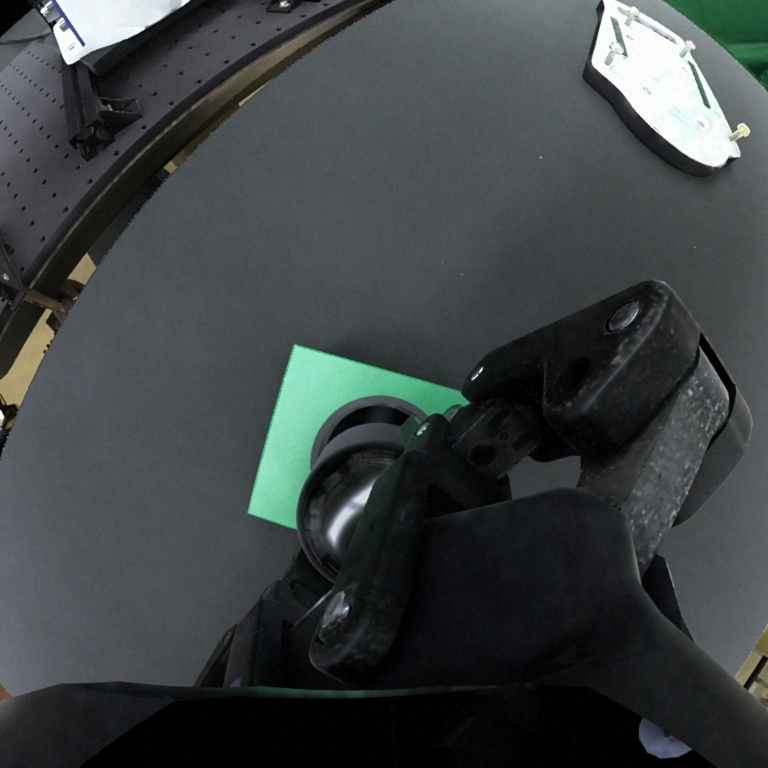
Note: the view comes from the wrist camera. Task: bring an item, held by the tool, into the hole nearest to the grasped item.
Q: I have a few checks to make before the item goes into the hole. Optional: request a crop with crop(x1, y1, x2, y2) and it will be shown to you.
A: crop(220, 350, 500, 630)
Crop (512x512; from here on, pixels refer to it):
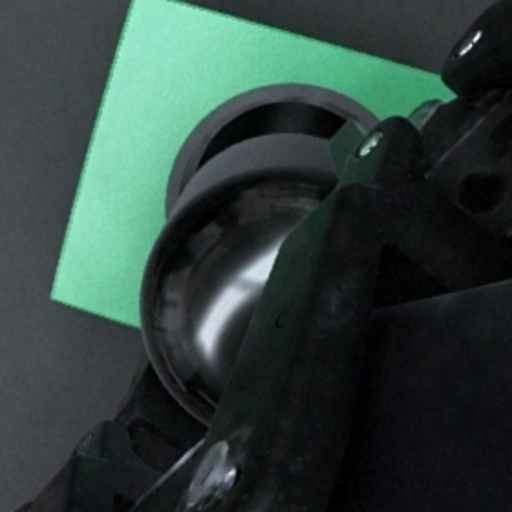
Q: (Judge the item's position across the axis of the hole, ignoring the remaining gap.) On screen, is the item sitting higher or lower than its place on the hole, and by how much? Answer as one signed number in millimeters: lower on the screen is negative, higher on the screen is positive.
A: -8.0 mm
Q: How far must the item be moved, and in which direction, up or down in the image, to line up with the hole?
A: 8.0 mm up
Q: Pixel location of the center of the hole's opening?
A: (291, 209)
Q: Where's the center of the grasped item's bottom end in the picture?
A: (287, 250)
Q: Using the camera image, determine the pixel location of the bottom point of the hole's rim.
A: (291, 318)
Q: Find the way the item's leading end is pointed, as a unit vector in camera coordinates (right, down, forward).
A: [-0.02, -0.05, 1.00]
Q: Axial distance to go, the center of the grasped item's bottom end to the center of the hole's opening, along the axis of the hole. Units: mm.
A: Hard to tell when looking along the axis: about 0 to 16 mm. A look from the side would help.
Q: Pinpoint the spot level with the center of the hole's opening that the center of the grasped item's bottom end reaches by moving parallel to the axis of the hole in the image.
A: (286, 242)
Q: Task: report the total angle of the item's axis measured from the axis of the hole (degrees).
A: 8 degrees
